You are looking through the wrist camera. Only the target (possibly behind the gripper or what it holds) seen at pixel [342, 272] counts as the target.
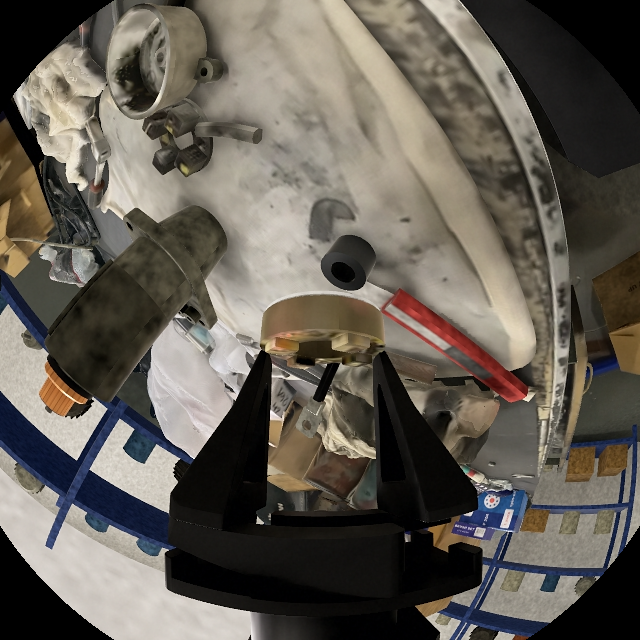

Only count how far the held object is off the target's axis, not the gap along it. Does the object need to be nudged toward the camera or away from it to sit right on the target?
Away from it

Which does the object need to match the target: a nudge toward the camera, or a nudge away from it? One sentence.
It needs a nudge away from the camera.

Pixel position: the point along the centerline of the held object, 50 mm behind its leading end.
(321, 432)

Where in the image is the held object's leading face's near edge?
(343, 292)

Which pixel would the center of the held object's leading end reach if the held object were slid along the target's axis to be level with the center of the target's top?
(349, 274)

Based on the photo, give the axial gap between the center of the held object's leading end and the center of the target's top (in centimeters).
3.10 cm

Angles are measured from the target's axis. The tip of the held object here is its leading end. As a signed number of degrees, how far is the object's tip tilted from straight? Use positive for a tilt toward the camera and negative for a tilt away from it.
+5°

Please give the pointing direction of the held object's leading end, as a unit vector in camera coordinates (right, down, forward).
[0.01, -0.93, 0.38]

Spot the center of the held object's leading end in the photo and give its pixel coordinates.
(322, 318)

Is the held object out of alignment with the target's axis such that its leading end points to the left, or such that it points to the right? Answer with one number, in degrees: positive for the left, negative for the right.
28

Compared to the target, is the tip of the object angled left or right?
Left.

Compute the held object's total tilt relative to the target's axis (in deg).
29 degrees
